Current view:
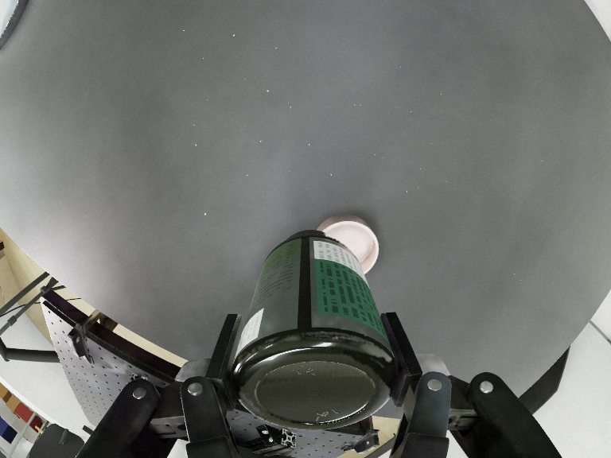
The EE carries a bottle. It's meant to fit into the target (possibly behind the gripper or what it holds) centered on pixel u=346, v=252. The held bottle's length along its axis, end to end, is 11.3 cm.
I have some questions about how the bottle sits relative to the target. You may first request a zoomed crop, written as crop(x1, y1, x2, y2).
crop(140, 140, 420, 420)
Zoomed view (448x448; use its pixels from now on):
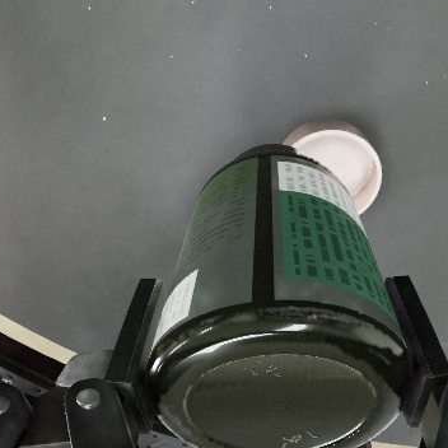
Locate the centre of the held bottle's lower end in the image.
(273, 193)
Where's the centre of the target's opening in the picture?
(329, 180)
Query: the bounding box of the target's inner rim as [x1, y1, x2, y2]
[280, 134, 377, 222]
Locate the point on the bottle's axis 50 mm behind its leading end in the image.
(275, 259)
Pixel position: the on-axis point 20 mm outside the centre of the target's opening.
(335, 200)
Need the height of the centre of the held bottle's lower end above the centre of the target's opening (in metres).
0.0189 m
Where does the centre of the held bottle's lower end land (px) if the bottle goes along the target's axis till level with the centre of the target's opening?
(273, 174)
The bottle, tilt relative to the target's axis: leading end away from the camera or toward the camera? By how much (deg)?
Away, 1.6°
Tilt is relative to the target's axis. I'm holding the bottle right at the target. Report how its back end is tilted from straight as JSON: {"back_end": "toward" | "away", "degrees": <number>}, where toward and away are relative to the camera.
{"back_end": "toward", "degrees": 1.6}
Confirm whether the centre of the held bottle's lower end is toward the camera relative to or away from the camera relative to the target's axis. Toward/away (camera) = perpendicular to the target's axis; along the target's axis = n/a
Toward
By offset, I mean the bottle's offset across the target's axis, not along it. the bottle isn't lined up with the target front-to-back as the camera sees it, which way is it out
forward, toward the camera
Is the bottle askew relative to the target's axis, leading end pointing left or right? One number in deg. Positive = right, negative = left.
-0.7
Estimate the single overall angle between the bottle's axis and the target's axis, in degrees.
1.7°
